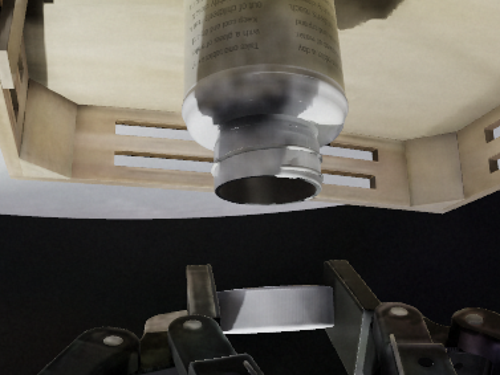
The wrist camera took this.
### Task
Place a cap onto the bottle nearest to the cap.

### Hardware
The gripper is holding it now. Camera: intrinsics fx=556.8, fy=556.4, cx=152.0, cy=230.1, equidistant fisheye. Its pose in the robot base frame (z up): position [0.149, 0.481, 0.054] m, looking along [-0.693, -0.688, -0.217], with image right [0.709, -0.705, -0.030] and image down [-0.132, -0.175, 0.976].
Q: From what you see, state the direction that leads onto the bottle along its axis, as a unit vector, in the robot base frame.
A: [0.00, 0.00, -1.00]
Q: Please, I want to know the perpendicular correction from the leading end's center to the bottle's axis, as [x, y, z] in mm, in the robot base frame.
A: [-1.0, -1.9, 0.0]
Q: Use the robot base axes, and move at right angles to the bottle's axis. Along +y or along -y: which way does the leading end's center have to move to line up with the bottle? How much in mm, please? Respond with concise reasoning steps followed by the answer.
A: Move right ≈ 0.1 mm, along [0.84, -0.54, 0.00]
Move to the far side ≈ 2.1 mm, along [-0.54, -0.84, 0.00]
y: 0.1 × -0.54 + 2.1 × -0.84 = -1.8 mm
=> 1.8 mm -y
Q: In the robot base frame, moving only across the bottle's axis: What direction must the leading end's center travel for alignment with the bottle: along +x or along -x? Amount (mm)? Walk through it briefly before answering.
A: Move right ≈ 0.1 mm, along [0.84, -0.54, 0.00]
Move to the far side ≈ 2.1 mm, along [-0.54, -0.84, 0.00]
x: 0.1 × 0.84 + 2.1 × -0.54 = -1.0 mm
=> 1.0 mm -x
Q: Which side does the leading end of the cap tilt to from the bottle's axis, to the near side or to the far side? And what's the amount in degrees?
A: 1° to the near side
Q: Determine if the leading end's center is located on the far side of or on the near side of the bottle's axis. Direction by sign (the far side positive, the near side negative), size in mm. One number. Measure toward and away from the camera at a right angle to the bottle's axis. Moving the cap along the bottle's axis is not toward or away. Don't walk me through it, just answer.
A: -2.1
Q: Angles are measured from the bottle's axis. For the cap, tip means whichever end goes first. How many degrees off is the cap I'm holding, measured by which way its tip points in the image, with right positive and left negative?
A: -3°
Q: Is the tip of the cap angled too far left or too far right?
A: Too far left
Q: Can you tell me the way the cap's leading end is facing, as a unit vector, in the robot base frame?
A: [-0.03, 0.04, -1.00]
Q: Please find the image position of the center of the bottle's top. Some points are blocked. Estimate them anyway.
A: (268, 191)
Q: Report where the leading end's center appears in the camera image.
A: (268, 293)
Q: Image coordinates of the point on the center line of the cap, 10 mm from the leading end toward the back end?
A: (270, 325)
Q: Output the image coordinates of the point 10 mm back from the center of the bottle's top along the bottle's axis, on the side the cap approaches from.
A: (268, 222)
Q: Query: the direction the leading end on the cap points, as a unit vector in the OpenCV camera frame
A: [-0.03, -0.98, 0.21]
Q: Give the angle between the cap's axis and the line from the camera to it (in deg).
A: 85
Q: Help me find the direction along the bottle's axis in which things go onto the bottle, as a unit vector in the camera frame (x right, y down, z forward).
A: [0.03, -0.98, 0.22]
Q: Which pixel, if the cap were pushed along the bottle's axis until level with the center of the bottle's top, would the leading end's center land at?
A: (267, 190)
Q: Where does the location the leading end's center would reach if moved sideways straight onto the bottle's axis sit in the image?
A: (269, 294)
